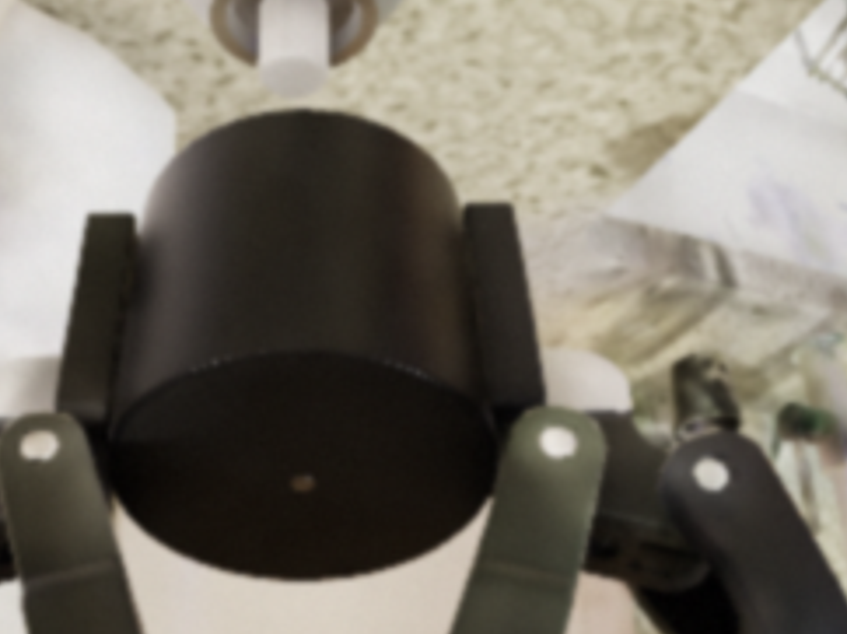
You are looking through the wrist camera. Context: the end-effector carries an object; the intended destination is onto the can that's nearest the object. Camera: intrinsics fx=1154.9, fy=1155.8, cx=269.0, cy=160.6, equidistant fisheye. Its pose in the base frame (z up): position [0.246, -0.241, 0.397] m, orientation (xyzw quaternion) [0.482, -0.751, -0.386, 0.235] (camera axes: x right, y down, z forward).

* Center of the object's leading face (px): (302, 239)
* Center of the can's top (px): (293, 79)
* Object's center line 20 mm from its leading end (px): (302, 331)
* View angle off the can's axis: 50 deg
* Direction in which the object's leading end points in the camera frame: [0.02, -0.62, 0.79]
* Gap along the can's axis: 28 mm
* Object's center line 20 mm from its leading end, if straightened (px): (302, 352)
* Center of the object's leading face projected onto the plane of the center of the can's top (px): (303, 102)
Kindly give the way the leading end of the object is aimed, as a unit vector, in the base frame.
[-0.24, 0.11, -0.96]
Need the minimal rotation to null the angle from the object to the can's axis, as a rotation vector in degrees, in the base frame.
[-6, -14, 0]
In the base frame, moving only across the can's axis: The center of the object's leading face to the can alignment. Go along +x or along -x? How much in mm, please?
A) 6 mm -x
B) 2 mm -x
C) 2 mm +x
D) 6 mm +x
D
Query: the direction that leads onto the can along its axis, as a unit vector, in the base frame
[0.00, 0.00, -1.00]
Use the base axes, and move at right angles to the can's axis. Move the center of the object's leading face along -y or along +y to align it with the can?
-y
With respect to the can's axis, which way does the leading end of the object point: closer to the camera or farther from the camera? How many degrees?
15 deg farther
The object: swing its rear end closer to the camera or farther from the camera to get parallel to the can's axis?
Farther
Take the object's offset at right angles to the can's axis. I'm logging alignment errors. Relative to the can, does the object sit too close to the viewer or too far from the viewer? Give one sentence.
It sits too far from the viewer.
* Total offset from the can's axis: 6 mm
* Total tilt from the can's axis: 15 deg
